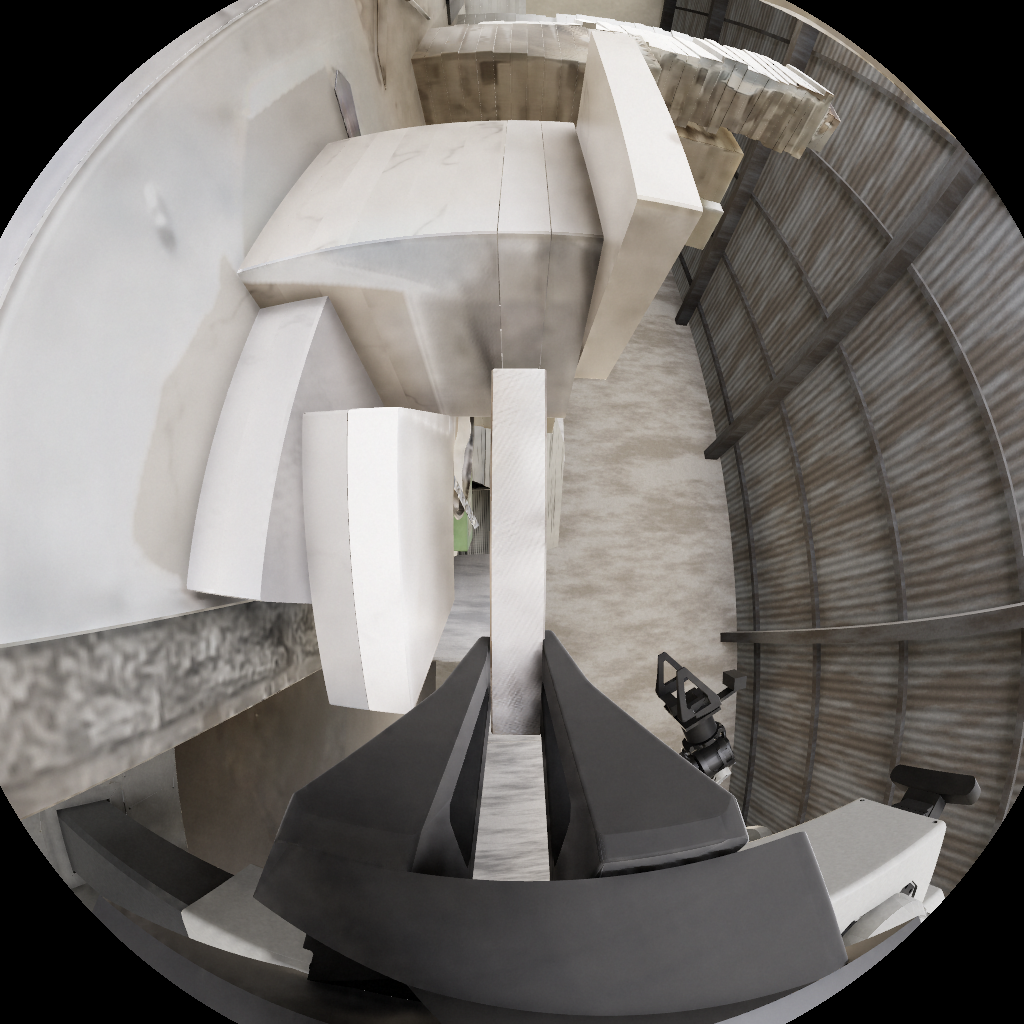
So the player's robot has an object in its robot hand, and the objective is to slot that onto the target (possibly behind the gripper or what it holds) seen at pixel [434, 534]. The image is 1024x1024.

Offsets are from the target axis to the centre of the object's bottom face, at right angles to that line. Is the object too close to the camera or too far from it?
Too close

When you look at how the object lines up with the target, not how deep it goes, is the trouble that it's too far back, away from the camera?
No

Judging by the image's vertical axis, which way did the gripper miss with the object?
Down
